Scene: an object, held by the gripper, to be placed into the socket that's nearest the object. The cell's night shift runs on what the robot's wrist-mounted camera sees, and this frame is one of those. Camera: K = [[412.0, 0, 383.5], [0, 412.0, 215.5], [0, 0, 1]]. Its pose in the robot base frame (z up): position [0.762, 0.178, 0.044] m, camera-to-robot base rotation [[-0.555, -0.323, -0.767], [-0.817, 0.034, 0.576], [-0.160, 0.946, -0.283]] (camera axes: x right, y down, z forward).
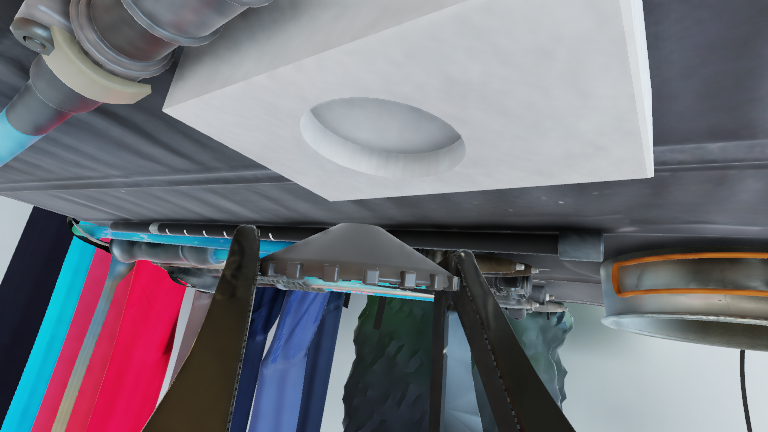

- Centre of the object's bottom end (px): (360, 226)
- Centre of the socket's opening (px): (382, 145)
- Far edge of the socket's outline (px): (376, 175)
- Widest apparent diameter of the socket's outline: 168 px
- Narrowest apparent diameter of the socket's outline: 76 px
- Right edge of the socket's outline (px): (462, 160)
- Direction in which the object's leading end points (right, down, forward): [0.08, -0.98, 0.16]
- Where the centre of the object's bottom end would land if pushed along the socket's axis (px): (375, 143)

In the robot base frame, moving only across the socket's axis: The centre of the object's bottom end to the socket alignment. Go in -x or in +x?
-x

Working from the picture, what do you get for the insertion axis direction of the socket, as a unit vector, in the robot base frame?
[0.00, 0.00, -1.00]

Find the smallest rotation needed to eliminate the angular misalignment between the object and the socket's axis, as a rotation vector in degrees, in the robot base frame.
[0, 9, 0]

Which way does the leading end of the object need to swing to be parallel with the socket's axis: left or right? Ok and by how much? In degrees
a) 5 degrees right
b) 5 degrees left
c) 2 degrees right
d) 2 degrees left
a

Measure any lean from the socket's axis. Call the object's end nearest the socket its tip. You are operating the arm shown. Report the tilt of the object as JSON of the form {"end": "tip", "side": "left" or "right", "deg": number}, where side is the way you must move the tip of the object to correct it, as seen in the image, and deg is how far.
{"end": "tip", "side": "right", "deg": 5}

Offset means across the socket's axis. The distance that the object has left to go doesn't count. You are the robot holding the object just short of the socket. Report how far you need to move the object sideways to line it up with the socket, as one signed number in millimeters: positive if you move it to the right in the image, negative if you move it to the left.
+2.0 mm

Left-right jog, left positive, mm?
-2.0 mm

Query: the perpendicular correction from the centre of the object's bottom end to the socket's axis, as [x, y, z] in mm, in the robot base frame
[-1.3, -1.5, 0.0]

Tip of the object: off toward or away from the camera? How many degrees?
Toward, 7°

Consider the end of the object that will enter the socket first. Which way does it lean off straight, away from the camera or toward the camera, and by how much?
Toward the camera, 7°
